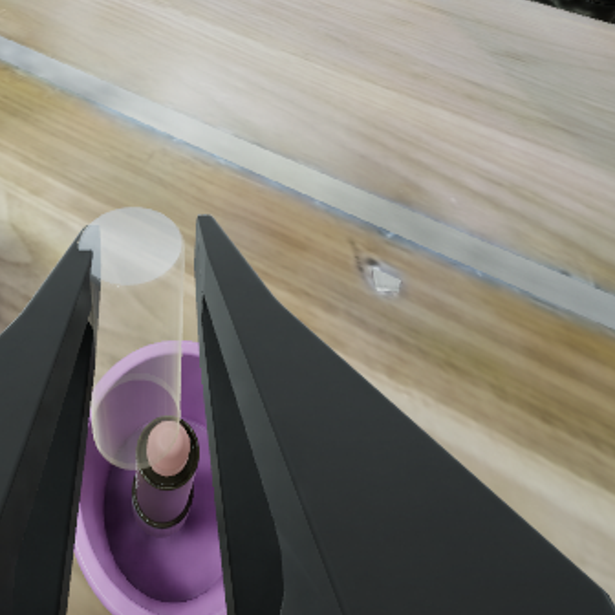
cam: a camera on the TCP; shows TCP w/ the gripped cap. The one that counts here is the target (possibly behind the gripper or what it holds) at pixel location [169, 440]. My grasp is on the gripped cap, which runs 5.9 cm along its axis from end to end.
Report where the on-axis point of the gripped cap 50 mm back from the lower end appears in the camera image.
(135, 276)
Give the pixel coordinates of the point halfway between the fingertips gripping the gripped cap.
(147, 243)
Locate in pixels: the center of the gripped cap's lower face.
(136, 421)
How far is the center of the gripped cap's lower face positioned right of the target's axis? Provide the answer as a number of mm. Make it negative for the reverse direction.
-8
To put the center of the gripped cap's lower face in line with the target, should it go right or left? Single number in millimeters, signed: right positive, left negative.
8
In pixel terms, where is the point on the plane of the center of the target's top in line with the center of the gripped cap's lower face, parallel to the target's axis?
(136, 429)
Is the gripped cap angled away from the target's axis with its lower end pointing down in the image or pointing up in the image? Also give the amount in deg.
down, 13°
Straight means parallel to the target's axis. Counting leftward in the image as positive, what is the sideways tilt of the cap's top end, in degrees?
2°
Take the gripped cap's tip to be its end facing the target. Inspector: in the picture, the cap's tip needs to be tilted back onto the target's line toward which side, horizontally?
Left
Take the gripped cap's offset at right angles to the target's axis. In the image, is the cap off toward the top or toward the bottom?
Top
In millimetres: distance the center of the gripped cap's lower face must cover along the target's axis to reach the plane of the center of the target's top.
Hard to tell from nearly end-on: roughly 0 to 15 mm. A look from the side would settle it.
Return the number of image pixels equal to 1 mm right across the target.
4.2
